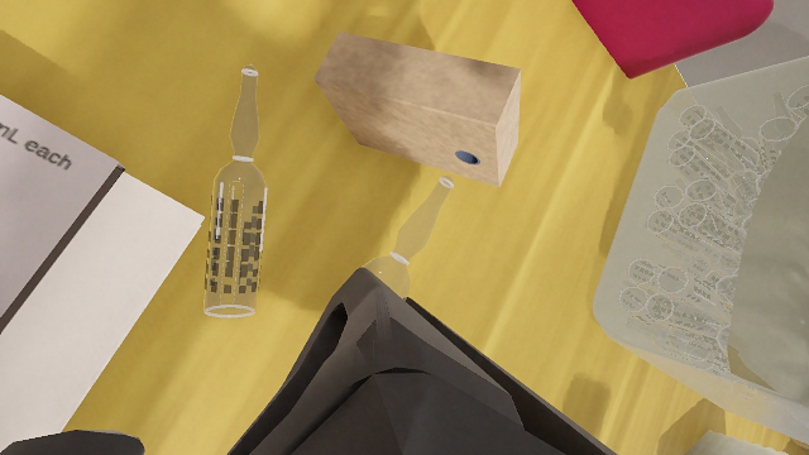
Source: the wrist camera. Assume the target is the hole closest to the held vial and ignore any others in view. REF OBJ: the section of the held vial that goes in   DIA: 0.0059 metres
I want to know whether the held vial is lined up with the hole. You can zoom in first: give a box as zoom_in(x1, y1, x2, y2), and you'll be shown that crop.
zoom_in(370, 110, 530, 270)
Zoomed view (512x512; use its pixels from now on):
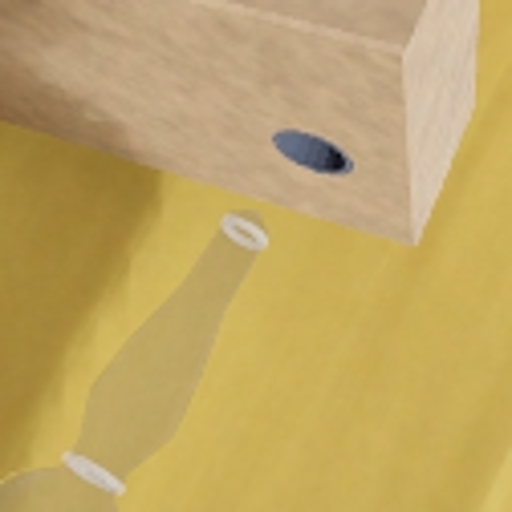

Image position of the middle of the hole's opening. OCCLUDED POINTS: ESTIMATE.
(312, 153)

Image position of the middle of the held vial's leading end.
(258, 209)

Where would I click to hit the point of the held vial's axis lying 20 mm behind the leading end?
(157, 371)

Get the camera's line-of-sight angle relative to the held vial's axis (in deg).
68

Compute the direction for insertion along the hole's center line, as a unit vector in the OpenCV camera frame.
[0.40, -0.89, 0.19]

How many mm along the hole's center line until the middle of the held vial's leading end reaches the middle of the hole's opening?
8.2 mm

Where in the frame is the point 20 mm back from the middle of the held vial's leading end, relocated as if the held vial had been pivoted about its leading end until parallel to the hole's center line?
(180, 384)

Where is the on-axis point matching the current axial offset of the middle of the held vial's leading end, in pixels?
(282, 222)

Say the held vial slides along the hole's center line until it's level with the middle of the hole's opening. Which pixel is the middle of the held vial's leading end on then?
(289, 140)

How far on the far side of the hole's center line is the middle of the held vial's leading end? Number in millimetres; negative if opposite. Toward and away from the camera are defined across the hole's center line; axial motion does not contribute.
-0.8

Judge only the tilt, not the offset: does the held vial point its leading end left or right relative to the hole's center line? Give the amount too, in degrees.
8° right

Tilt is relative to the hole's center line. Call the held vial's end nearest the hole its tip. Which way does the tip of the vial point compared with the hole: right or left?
Right

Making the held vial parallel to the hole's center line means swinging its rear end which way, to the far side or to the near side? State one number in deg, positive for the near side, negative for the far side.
-2
